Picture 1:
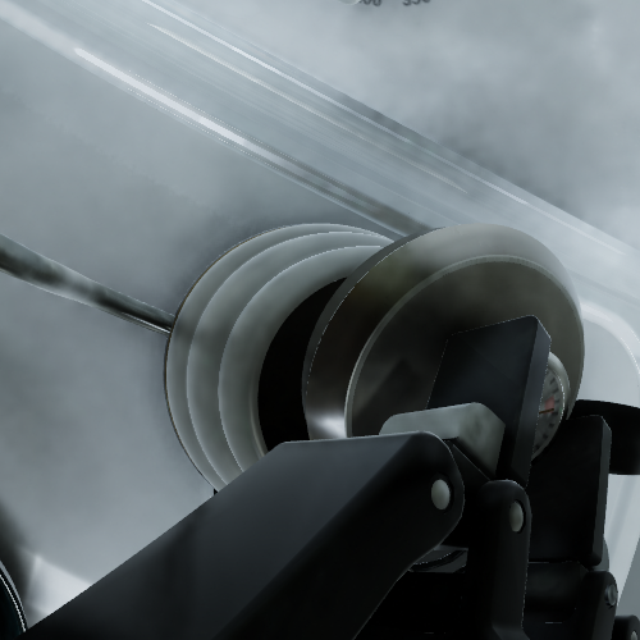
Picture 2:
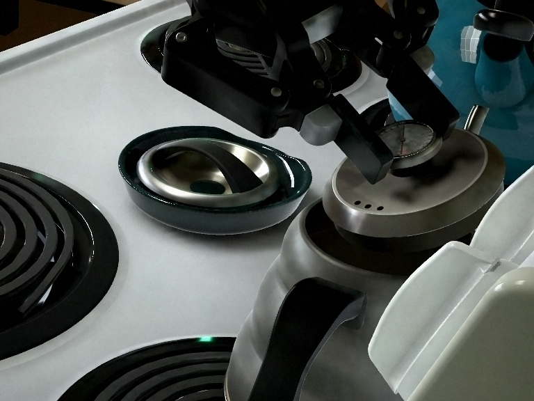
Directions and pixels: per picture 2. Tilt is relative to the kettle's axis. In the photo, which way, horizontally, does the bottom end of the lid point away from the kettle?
Right
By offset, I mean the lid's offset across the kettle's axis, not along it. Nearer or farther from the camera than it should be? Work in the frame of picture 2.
nearer
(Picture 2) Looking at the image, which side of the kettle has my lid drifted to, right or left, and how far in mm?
Right, 10.0 mm
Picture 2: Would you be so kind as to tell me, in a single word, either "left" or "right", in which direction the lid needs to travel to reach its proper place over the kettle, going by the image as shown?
left
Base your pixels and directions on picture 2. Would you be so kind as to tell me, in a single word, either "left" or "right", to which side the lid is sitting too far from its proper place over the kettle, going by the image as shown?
right
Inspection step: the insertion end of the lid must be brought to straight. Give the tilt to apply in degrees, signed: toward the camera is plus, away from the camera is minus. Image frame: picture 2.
9°
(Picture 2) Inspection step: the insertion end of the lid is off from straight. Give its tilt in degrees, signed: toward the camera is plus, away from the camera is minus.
-9°
